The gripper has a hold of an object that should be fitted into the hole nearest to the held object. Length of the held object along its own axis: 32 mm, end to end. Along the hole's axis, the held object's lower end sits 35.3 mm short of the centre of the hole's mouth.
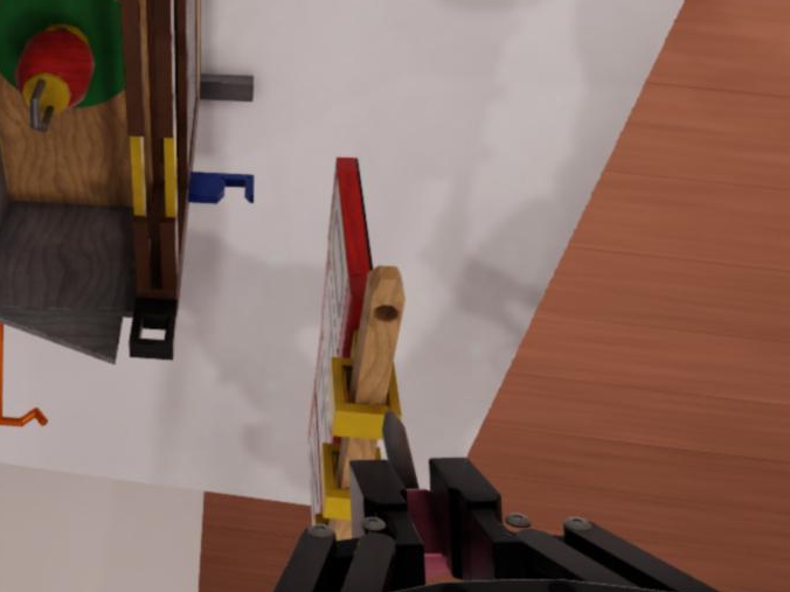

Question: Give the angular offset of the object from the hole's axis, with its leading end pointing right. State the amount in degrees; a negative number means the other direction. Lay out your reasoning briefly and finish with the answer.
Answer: Leading end at (389, 412)
20 mm back along its center line: (409, 504)
If it were straight, that would be at (401, 498)
The difference has a component of 7.8 px right
At about 4.87 px/mm, that's 7.8 / 4.87 = 1.6 mm
Its back end leans asin(1.6 / 20) = 5° that way, so its leading end points left
So: -5
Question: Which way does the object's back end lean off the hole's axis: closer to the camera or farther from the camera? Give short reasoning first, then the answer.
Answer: If it were straight, the object would be seen about 56° from end-on
It's seen about 65° from end-on
Its back end leans 65 - 56 = 9° farther from the camera, so its leading end points closer to the camera
So: Farther
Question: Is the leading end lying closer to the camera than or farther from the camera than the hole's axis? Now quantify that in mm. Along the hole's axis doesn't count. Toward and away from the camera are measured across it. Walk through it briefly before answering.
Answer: Leading end at (389, 412), hole at (385, 313)
Gap along the axis ≈ 35.3 mm
Pushed straight in, it lands at (372, 291)
Its miss has a component of 23.2 px closer to the camera
Scale that way ≈ 2.54 px/mm
Offset = 23.2 / 2.54 = 9.1 mm
So: Closer, 9.1 mm
